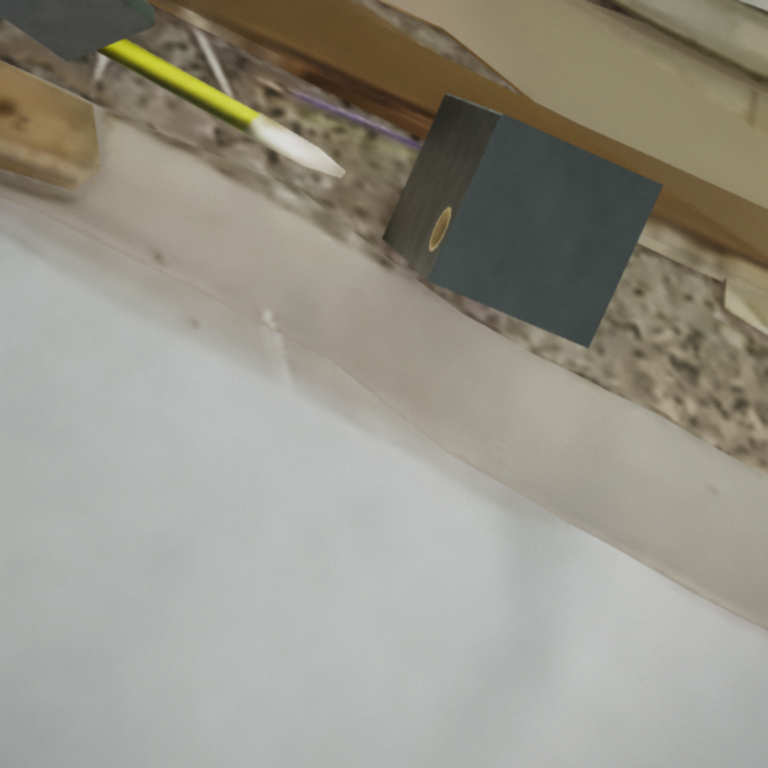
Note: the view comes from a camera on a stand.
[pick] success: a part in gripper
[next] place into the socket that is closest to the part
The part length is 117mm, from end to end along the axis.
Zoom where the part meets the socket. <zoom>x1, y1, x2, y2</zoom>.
<zoom>200, 0, 550, 350</zoom>
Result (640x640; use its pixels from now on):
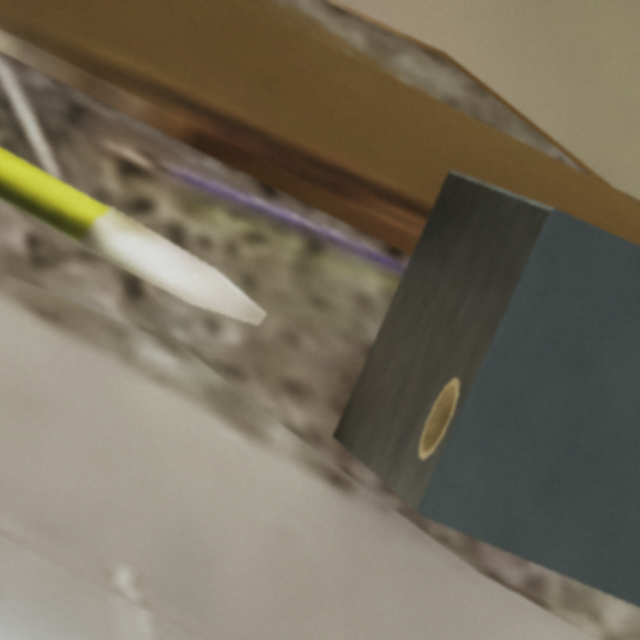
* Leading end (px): (263, 319)
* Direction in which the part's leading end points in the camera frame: [0.87, 0.47, 0.17]
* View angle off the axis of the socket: 77 degrees
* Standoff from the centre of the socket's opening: 27 mm
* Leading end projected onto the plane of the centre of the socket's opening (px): (454, 401)
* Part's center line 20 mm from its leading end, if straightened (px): (116, 256)
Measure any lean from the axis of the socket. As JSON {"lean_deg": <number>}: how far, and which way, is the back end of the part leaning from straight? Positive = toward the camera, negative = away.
{"lean_deg": -4}
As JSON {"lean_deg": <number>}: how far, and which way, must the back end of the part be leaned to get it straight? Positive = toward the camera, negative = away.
{"lean_deg": 4}
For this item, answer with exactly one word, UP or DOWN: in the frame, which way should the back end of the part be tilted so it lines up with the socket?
DOWN
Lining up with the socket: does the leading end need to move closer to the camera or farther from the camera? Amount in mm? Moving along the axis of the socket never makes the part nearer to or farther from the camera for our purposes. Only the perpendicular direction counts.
4 mm farther
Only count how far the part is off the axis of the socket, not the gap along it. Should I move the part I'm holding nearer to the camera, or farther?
I should move it farther.
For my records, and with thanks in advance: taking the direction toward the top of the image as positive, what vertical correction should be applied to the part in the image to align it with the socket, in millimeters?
-3 mm
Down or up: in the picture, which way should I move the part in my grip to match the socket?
down
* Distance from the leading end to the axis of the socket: 5 mm
